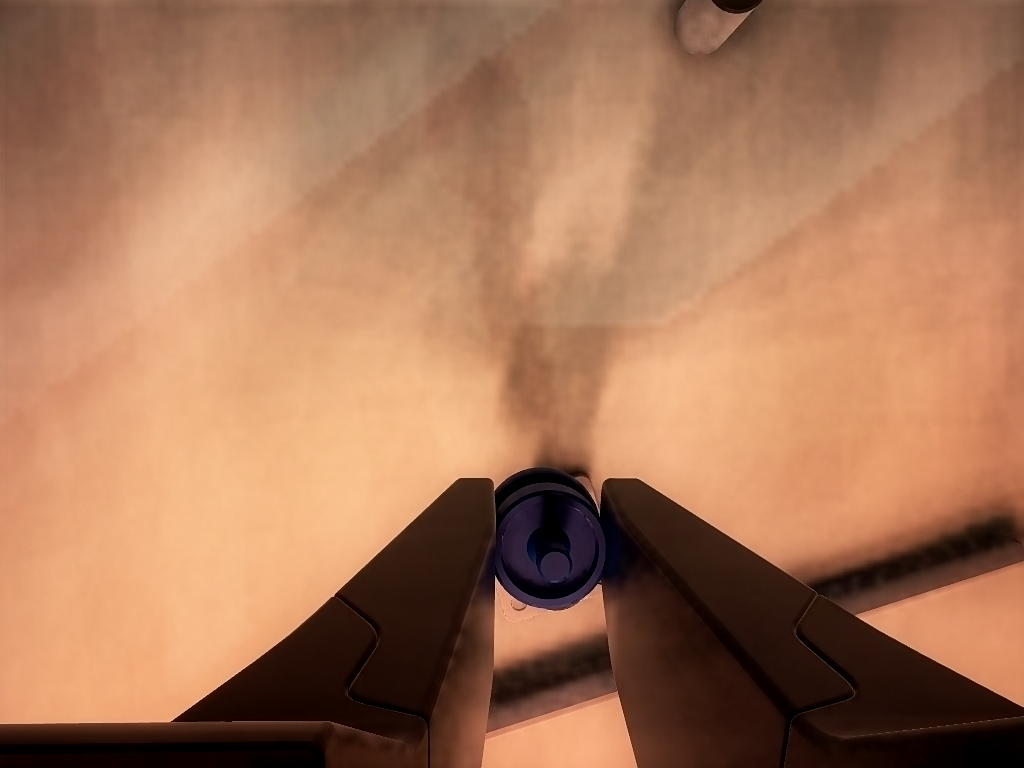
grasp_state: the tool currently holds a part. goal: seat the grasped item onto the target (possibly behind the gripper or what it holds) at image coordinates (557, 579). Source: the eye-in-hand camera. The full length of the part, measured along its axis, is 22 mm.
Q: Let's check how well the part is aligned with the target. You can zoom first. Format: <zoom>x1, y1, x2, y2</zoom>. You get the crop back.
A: <zoom>410, 410, 690, 690</zoom>
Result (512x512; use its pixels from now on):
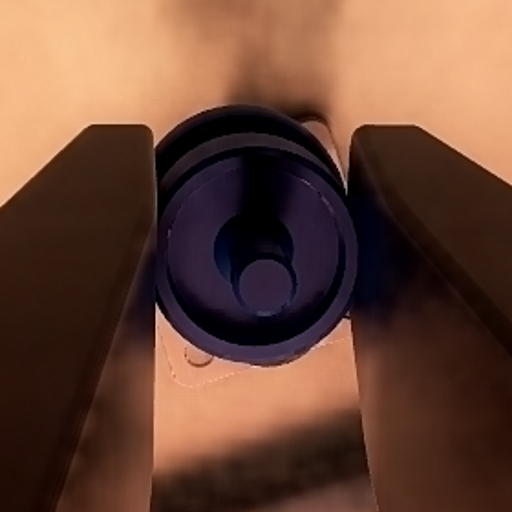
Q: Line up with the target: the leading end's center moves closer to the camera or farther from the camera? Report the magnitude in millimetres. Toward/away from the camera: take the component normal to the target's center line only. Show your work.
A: Leading end at [238, 207], target at [268, 309]
Gap along the axis ≈ 0.7 mm
Pushed straight on, it lands at [238, 205]
Its miss has a component of 108.1 px closer to the camera
Scale that way ≈ 14.18 px/mm
Offset = 108.1 / 14.18 = 7.6 mm
=> farther, 7.6 mm
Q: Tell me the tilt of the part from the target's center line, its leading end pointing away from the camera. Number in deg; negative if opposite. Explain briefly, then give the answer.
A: If it were straight, the part would be seen about 13° from end-on
It's seen about 12° from end-on
Its back end leans 13 - 12 = 1° closer to the camera, so its leading end points farther from the camera
=> 1
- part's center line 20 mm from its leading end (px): [262, 277]
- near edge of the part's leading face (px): [207, 108]
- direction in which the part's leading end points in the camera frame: [-0.04, -0.05, 1.00]
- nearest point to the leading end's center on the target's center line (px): [269, 312]
